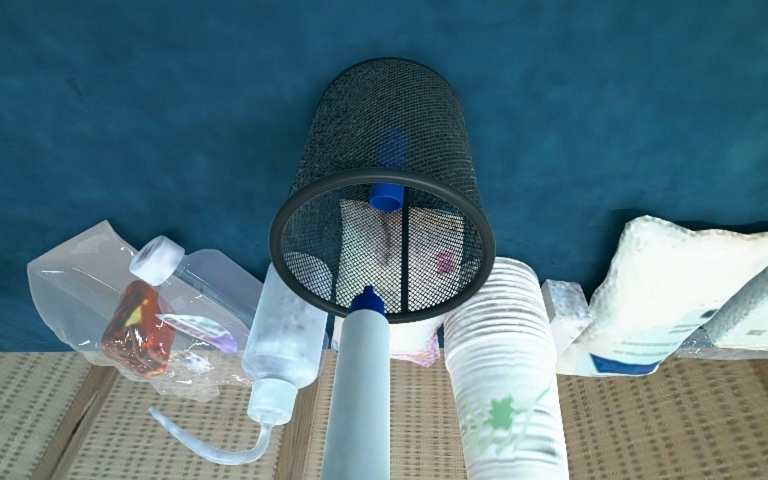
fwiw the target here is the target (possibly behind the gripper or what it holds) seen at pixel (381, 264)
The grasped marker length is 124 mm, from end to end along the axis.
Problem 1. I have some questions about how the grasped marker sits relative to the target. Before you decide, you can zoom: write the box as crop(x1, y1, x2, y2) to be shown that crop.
crop(190, 60, 610, 480)
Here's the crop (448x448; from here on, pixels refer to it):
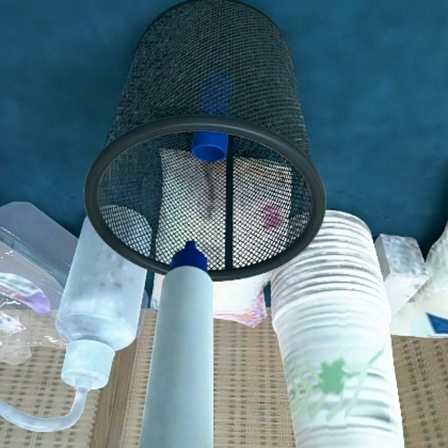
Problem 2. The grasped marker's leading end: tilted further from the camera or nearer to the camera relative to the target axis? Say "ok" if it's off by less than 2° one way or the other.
further
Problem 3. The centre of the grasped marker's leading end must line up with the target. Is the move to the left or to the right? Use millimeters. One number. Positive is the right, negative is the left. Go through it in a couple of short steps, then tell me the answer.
Leading end at [190, 244], target at [203, 217]
Gap along the axis ≈ 8.3 mm
Pushed straight in, it lands at [192, 226]
Its miss has a component of 11.0 px to the left
Scale that way ≈ 2.63 px/mm
Offset = 11.0 / 2.63 = 4.2 mm
Answer: 4.2
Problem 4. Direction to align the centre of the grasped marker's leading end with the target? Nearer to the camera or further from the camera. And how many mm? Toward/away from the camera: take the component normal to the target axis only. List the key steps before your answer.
Leading end at [190, 244], target at [203, 217]
Gap along the axis ≈ 8.3 mm
Pushed straight in, it lands at [192, 226]
Its miss has a component of 10.0 px further from the camera
Scale that way ≈ 1.69 px/mm
Offset = 10.0 / 1.69 = 5.9 mm
Answer: 5.9 mm nearer
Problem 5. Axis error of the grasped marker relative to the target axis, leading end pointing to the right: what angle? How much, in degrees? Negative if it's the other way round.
-1
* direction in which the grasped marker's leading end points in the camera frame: [0.01, -0.49, 0.87]
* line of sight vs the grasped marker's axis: 36°
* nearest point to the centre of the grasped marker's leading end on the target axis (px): [202, 235]
